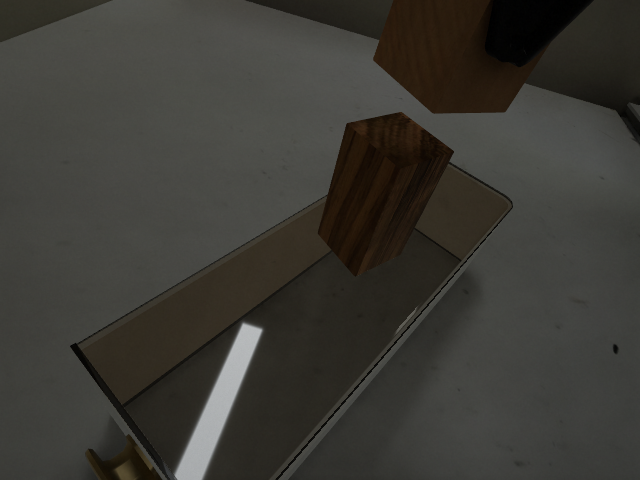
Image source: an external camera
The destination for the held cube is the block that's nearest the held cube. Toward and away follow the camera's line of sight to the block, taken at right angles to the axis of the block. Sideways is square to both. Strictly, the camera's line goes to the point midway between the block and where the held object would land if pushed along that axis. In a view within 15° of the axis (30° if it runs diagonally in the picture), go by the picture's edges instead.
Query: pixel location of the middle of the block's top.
(400, 136)

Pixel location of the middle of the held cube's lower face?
(438, 86)

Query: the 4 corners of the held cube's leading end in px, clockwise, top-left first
(371, 60), (442, 65), (505, 113), (432, 114)

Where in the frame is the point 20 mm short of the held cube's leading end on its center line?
(475, 11)

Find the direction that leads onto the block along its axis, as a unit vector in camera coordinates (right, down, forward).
[-0.19, 0.67, 0.71]

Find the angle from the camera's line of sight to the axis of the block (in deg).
62.4 degrees

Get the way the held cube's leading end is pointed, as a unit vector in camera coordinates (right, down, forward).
[-0.25, 0.68, 0.69]

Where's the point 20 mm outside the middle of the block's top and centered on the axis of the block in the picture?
(421, 83)

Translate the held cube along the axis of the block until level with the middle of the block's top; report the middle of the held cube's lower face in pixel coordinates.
(407, 159)

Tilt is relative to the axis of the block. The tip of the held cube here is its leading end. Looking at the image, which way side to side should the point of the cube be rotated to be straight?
Right

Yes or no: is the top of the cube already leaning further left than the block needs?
no

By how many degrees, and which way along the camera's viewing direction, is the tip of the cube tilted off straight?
2.1° toward the camera

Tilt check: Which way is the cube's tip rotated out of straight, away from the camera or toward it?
The tip is rotated 2.1° toward the camera.

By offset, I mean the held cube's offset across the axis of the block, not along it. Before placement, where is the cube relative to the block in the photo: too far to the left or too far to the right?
It's too far to the right.

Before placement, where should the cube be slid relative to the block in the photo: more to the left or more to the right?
It should be slid more to the left.

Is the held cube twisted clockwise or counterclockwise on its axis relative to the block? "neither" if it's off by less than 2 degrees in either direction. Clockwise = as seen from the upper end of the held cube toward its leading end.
Clockwise

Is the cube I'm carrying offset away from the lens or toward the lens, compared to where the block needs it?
It's offset toward the lens.

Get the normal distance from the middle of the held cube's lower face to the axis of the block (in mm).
13.9 mm
